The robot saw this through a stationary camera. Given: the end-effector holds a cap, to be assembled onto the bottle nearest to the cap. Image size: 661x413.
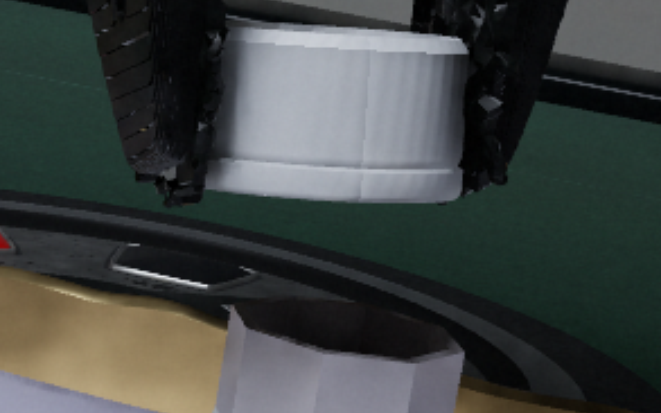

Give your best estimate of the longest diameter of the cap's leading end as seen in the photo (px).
305 px
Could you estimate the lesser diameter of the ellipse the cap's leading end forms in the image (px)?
26 px
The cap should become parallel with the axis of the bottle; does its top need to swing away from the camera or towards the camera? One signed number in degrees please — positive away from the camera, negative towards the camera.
-6
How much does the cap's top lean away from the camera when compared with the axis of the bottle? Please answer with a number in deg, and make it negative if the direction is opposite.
6
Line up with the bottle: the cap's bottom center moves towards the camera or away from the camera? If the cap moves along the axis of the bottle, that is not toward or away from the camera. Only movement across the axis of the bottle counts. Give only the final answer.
Away
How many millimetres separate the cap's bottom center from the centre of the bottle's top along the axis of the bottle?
15.1 mm
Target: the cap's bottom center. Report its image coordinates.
(308, 186)
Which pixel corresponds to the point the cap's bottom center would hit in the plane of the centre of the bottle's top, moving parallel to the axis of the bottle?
(284, 334)
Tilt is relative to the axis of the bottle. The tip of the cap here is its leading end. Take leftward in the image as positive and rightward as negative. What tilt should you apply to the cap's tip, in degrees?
5°
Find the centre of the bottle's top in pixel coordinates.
(347, 327)
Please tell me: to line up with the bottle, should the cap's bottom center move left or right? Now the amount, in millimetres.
Right, 6.2 mm
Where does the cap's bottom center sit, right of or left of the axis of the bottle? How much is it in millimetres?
Left, 6.2 mm
